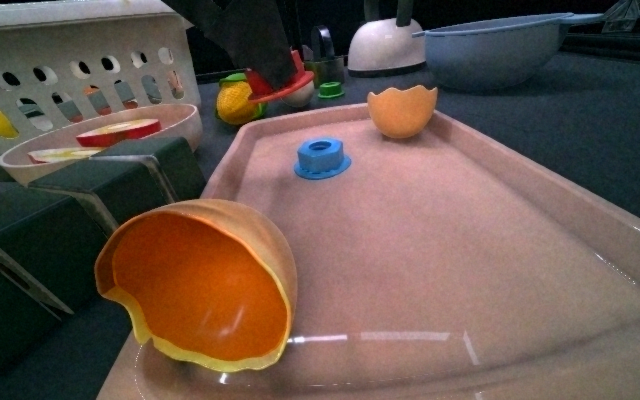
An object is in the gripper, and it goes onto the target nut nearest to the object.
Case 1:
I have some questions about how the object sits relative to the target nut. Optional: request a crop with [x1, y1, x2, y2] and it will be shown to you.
[210, 60, 360, 210]
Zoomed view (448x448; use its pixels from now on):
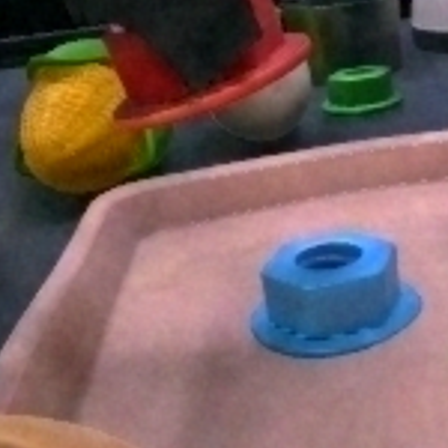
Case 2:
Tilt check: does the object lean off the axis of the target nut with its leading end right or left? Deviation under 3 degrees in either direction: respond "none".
Right
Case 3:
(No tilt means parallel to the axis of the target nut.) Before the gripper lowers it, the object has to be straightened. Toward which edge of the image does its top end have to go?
Right
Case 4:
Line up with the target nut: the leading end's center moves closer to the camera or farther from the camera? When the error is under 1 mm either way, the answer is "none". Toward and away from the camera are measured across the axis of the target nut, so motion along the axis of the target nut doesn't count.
Farther
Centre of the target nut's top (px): (328, 255)
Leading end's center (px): (214, 87)
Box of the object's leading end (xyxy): [116, 46, 314, 133]
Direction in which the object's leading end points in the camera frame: [0.31, 0.76, 0.57]
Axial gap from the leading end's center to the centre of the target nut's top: 32.4 mm
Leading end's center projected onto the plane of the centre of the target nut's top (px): (250, 272)
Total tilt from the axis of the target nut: 11 degrees
